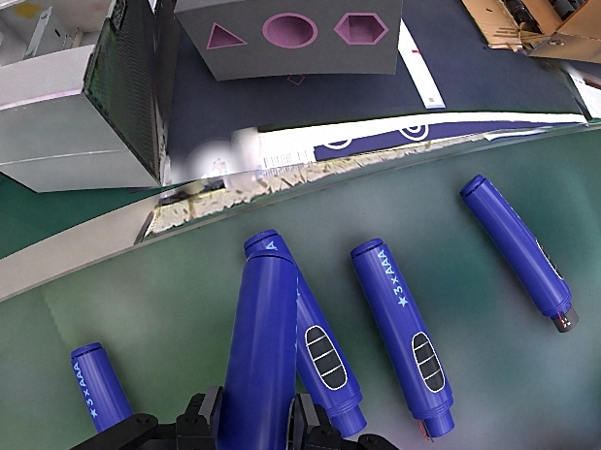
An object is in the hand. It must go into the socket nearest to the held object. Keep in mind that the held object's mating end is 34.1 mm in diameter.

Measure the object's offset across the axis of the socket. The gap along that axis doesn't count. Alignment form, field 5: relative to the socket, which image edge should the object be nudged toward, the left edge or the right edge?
Right edge
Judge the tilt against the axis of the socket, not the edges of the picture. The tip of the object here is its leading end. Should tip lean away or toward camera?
toward
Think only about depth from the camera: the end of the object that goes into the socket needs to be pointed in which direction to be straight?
Toward the camera
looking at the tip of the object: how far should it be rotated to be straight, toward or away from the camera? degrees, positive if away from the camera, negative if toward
-23°
